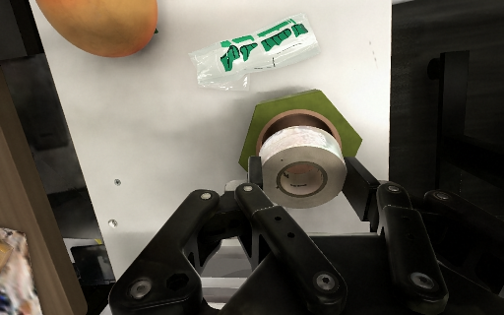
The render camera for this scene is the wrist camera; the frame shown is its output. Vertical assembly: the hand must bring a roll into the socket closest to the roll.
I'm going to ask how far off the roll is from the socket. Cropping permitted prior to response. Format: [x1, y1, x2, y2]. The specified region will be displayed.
[220, 80, 360, 220]
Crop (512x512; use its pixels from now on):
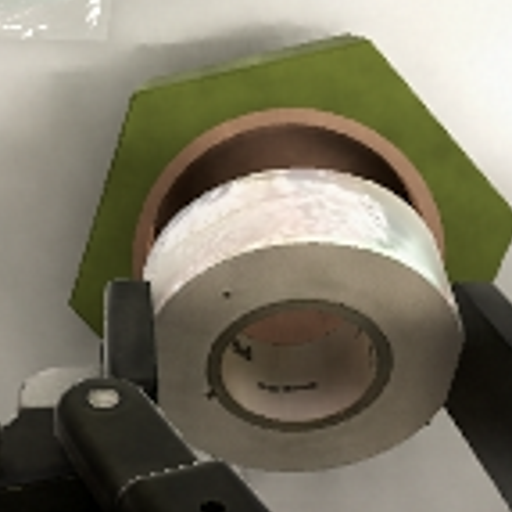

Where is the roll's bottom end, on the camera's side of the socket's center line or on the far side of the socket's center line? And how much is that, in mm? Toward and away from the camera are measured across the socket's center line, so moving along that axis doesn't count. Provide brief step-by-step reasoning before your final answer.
Leading end at (288, 292), socket at (285, 264)
Gap along the axis ≈ 20.9 mm
Pushed straight in, it lands at (283, 263)
Its miss has a component of 1.5 px towards the camera
Scale that way ≈ 4.72 px/mm
Offset = 1.5 / 4.72 = 0.3 mm
So: 0.3 mm to the camera's side

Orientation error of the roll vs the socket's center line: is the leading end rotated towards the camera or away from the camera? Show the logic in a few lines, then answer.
If it were straight, the roll would be seen about 17° from end-on
It's seen about 40° from end-on
Its back end leans 40 - 17 = 23° away from the camera, so its leading end points towards the camera
So: towards
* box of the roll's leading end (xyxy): [141, 166, 440, 396]
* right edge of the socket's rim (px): (428, 239)
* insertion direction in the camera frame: [0.12, -0.28, 0.95]
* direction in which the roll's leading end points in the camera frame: [0.06, -0.64, 0.77]
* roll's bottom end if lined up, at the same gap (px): (290, 294)
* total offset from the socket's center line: 0.4 mm
